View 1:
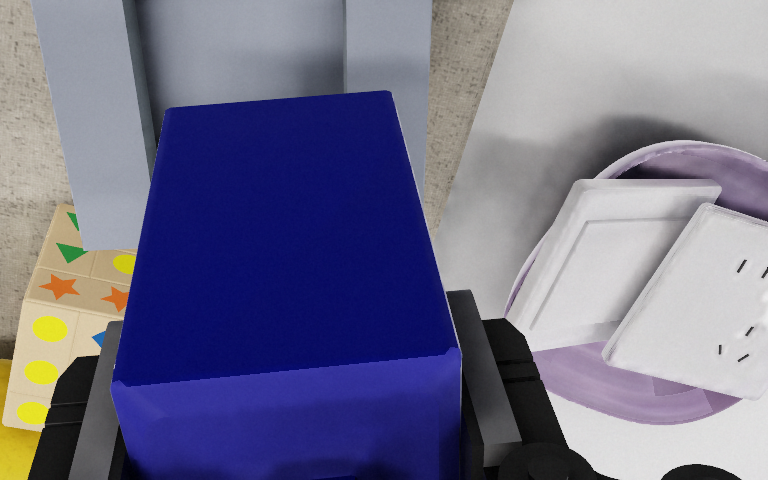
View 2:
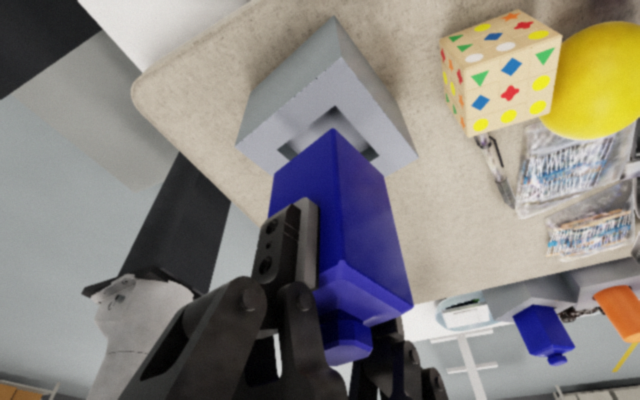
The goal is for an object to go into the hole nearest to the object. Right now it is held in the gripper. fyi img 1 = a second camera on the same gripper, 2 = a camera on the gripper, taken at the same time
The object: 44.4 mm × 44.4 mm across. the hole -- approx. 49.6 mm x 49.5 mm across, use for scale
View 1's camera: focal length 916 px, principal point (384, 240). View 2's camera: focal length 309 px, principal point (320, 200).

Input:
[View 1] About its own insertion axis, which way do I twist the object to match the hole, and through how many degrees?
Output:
Clockwise, through 3 degrees.
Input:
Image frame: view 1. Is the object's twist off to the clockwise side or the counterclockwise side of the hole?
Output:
counterclockwise
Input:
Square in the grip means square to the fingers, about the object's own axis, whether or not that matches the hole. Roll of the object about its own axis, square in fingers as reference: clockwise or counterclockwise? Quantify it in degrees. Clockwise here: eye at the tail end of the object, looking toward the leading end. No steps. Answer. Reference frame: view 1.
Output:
1 degree counterclockwise
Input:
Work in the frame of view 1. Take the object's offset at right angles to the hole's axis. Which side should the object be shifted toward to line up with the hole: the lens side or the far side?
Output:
the lens side
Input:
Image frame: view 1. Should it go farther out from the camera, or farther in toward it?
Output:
Farther in toward the camera, 5.8 mm.
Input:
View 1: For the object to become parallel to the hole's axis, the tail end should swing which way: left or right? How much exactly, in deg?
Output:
1 degree left
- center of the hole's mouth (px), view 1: (242, 89)
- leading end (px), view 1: (289, 193)
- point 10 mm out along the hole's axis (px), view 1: (241, 108)
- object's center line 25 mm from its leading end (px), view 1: (293, 264)
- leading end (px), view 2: (329, 174)
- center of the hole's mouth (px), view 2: (328, 152)
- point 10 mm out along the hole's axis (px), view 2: (329, 162)
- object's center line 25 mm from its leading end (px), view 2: (330, 207)
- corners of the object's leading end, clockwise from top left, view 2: (272, 173), (333, 125), (384, 176), (326, 212)
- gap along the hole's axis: 36.5 mm
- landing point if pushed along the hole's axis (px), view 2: (326, 137)
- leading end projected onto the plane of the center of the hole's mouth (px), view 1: (288, 114)
